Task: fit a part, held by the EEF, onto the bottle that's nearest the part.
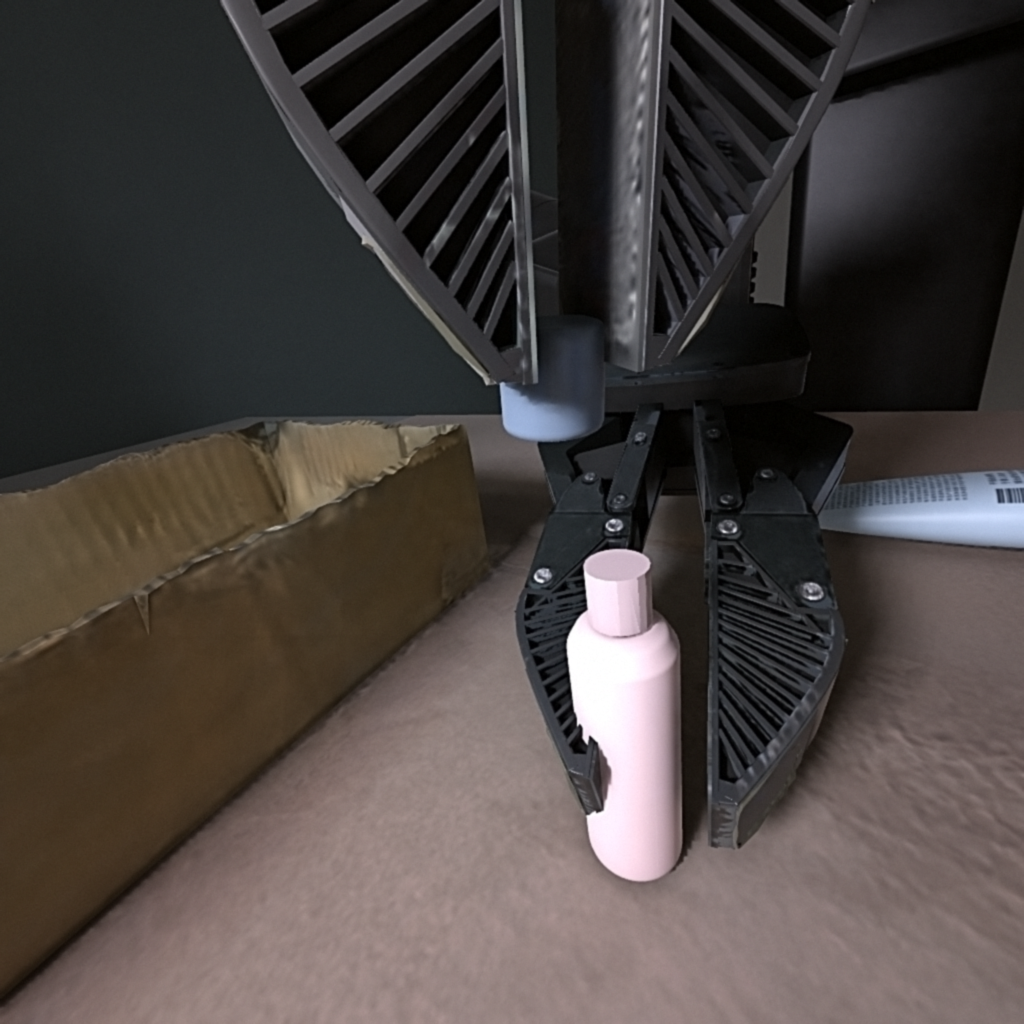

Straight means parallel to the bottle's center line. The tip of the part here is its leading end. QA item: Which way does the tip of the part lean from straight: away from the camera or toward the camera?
The tip leans 6° away from the camera.

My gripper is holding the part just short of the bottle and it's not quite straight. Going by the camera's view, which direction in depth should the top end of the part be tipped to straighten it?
Away from the camera

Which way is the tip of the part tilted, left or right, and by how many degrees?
Left, 4 degrees

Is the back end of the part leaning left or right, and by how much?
Right, 4°

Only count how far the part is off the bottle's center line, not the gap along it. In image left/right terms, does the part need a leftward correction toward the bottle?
No

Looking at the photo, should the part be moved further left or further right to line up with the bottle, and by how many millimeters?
Further right, 8.3 mm

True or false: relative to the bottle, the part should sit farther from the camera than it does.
True

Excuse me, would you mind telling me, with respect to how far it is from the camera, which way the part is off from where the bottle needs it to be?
Too near the camera

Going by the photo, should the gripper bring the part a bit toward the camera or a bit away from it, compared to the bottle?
A bit away from the camera, 2.8 mm.
